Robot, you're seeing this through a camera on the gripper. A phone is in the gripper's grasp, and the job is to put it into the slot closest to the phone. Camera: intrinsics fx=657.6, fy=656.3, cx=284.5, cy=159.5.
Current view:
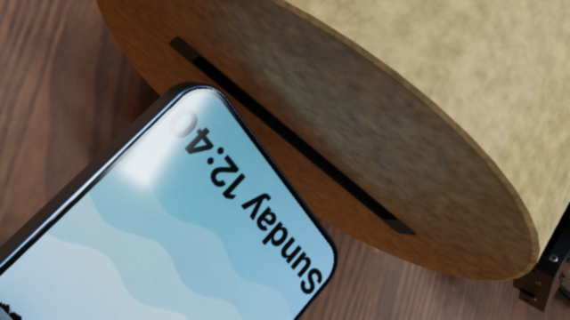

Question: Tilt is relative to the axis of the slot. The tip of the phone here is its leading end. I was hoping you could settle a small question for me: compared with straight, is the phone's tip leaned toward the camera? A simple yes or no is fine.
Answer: No
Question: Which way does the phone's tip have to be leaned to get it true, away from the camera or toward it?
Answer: Toward
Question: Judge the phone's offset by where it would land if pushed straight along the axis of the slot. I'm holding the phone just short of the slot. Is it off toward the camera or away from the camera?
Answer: It's off toward the camera.
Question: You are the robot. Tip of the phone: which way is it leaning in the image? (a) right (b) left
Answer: a
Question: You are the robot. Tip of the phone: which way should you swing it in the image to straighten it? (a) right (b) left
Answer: b
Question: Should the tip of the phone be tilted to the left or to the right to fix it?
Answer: The tip should be tilted to the left.
